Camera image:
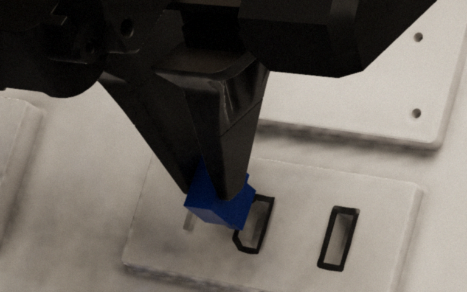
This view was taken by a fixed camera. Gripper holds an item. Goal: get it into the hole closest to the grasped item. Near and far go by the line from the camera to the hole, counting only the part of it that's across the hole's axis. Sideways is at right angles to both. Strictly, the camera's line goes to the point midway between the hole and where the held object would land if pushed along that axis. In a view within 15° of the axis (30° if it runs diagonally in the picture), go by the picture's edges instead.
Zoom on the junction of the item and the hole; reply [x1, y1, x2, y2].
[180, 160, 290, 270]
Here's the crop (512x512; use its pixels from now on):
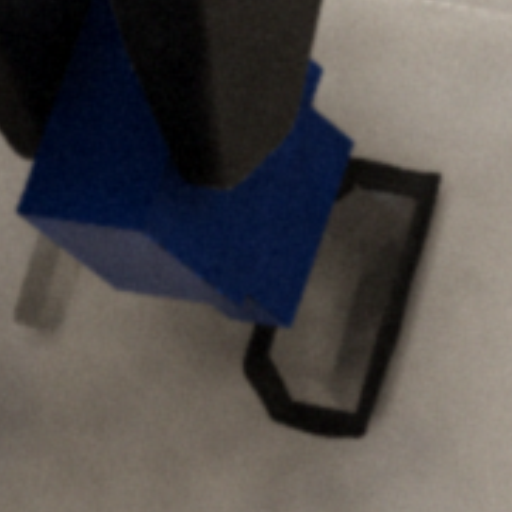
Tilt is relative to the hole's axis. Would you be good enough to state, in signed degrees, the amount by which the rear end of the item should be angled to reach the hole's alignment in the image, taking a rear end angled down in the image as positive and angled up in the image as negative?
+4°
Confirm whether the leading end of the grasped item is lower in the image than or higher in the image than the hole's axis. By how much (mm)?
higher, 2.3 mm
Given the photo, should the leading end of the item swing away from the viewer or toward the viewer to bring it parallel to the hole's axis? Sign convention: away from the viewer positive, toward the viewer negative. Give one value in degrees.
5
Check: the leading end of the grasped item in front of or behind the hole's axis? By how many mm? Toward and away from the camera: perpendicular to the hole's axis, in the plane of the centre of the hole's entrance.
behind, 4.5 mm
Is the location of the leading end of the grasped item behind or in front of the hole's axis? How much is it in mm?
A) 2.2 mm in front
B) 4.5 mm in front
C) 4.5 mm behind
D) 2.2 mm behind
C
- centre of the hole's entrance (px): (334, 294)
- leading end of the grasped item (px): (281, 228)
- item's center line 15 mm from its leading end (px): (189, 154)
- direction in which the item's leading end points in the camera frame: [0.49, 0.42, 0.76]
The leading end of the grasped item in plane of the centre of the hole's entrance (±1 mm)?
no
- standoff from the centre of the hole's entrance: 4.9 mm
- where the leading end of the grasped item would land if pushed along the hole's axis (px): (310, 246)
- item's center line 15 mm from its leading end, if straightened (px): (191, 173)
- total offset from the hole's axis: 5.0 mm
